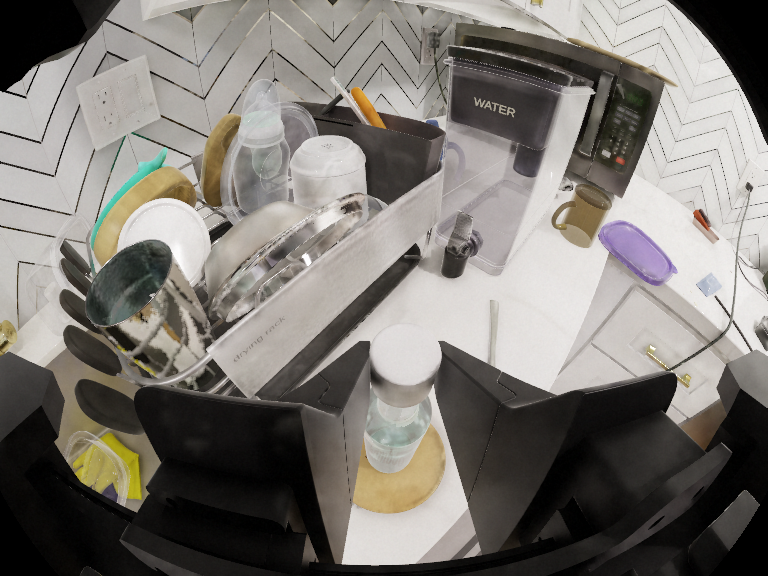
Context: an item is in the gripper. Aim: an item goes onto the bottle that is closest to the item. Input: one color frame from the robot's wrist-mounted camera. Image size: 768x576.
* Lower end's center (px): x=401, y=378
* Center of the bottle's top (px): x=400, y=389
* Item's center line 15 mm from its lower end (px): x=404, y=360
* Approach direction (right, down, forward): [-0.02, 0.67, 0.74]
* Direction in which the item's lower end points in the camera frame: [-0.01, 0.66, 0.75]
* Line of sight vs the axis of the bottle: 23 degrees
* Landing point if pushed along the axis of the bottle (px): x=398, y=395
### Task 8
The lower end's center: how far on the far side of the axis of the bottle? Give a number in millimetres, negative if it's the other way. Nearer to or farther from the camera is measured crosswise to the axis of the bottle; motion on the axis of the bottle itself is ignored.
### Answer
-3
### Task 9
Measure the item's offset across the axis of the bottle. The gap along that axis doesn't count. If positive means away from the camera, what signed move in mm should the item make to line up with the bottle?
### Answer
+3 mm
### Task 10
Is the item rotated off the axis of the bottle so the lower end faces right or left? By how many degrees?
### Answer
0 degrees
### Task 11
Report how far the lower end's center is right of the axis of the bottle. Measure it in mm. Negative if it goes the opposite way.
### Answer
0
